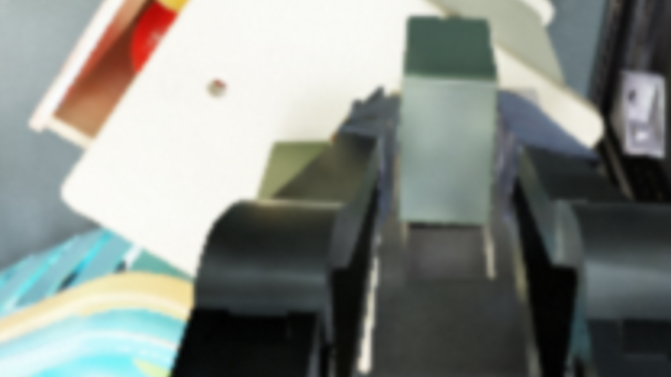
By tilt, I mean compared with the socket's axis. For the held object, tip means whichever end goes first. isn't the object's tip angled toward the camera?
yes
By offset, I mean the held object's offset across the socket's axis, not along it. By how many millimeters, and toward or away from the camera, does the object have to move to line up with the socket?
6.9 mm away from the camera.
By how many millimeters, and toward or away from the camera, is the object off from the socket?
6.9 mm toward the camera.
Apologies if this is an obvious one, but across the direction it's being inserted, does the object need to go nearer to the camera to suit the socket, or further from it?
further
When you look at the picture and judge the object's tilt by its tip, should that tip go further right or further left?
The tip should go further right.
